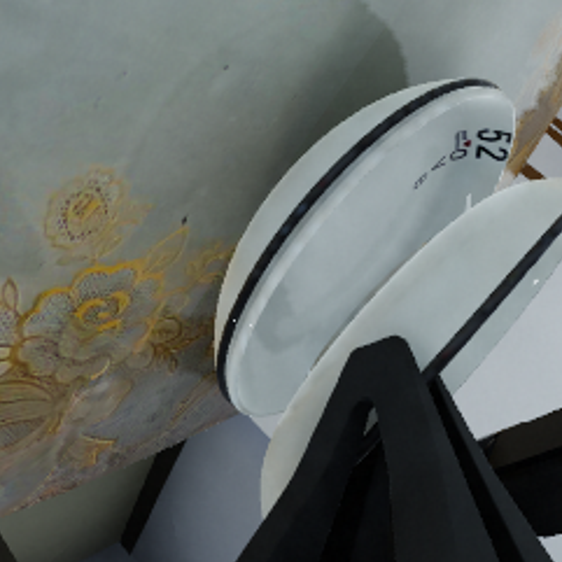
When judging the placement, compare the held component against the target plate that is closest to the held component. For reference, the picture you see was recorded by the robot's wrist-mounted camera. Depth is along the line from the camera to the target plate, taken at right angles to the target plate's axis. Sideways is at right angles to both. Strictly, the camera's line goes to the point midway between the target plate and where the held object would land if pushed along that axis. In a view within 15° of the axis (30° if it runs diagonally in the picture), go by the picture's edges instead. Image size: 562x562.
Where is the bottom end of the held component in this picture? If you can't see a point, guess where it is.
(386, 322)
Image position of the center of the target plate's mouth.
(393, 268)
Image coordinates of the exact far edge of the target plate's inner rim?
(420, 298)
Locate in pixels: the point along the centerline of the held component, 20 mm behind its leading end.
(424, 355)
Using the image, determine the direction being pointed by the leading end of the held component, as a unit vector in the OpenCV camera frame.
[-0.72, -0.59, 0.36]
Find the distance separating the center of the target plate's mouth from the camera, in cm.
23.3 cm
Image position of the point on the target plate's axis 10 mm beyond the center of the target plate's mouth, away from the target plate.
(410, 282)
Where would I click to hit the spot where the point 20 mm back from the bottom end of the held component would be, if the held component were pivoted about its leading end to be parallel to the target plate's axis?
(424, 355)
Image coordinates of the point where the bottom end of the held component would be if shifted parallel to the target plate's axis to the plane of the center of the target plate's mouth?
(352, 292)
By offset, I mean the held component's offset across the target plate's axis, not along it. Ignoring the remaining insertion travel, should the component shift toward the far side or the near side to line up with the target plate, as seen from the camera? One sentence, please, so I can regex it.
It should shift toward the far side.
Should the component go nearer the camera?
No
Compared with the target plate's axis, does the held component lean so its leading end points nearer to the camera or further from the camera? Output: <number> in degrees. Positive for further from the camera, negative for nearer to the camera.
-0.4
